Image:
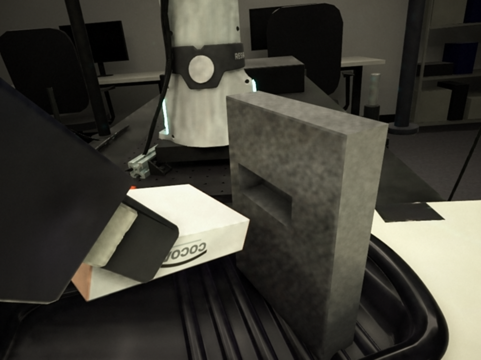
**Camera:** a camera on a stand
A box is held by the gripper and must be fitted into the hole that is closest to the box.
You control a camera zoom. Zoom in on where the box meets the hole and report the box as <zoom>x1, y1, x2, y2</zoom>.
<zoom>170, 90, 380, 300</zoom>
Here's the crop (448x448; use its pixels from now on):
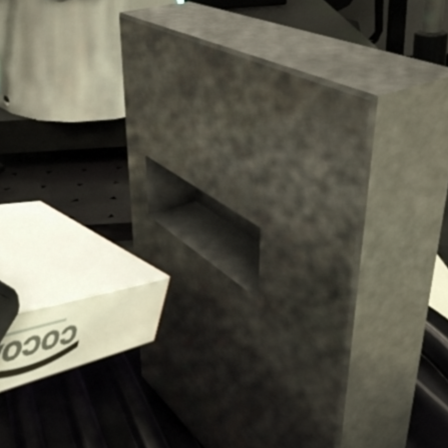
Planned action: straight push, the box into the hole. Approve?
No. Swing the box's back end 6° toward the bottom of the picture and 23° away from the viewer, pivoting on its leading end. Shift the box 2.5 mm toward the top of the picture and 11.2 mm toward the viewer. Then push it straight in.
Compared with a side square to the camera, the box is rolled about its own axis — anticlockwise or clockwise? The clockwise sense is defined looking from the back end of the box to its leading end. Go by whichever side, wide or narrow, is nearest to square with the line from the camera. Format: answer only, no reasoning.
clockwise
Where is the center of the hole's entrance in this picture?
(196, 220)
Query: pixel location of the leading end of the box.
(93, 266)
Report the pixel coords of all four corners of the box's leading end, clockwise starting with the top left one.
(40, 200), (171, 276), (154, 342), (29, 257)
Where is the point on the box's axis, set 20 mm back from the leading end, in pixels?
(26, 279)
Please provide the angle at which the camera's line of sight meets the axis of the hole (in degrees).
61°
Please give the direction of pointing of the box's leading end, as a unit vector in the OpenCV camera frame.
[0.67, -0.06, 0.74]
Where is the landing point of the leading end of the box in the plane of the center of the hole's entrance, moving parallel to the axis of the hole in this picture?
(179, 236)
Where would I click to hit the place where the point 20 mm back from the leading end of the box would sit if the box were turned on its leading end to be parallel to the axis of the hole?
(14, 292)
